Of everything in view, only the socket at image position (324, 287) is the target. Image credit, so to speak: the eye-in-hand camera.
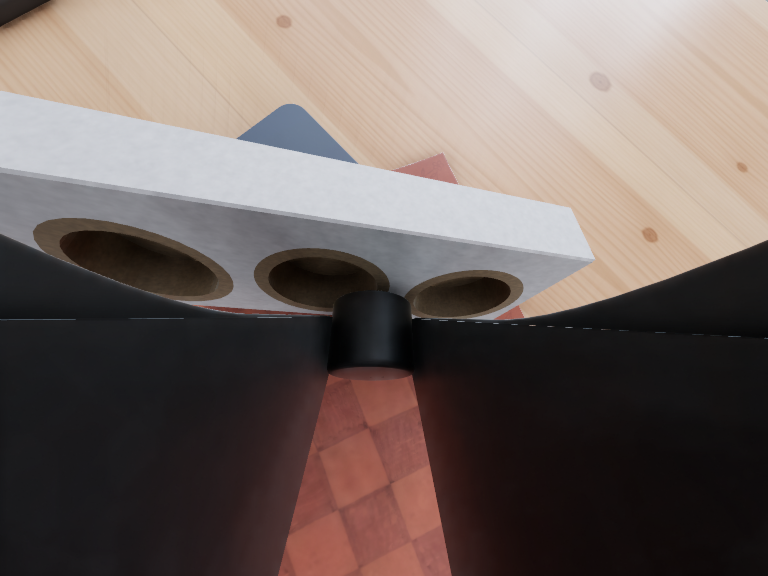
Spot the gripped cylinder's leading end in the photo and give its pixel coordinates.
(372, 307)
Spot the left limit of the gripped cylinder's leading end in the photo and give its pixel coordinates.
(333, 305)
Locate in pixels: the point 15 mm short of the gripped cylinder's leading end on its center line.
(371, 347)
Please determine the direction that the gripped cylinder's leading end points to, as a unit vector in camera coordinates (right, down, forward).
[0.00, -0.88, 0.47]
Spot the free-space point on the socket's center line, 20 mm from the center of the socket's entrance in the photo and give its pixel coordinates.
(318, 347)
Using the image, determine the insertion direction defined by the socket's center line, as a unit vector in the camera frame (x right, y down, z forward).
[-0.02, -0.89, 0.46]
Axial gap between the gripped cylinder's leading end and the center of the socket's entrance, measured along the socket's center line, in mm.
1.8 mm
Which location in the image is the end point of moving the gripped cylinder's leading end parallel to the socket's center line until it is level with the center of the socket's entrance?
(372, 303)
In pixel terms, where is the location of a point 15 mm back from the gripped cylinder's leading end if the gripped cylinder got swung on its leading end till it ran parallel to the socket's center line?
(372, 347)
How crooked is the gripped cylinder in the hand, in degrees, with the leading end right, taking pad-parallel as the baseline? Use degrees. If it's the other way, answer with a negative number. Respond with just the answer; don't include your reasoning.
-0.3
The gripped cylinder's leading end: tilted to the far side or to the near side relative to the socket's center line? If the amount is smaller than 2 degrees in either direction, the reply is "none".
none
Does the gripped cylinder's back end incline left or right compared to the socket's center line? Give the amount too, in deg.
0.9 degrees left
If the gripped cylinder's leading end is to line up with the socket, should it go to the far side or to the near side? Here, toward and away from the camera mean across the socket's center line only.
Near side
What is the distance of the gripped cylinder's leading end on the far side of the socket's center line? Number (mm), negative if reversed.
11.3
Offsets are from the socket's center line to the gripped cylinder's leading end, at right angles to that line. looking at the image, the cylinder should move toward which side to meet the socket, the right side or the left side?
the left side
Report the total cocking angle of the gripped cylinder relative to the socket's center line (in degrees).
1.0
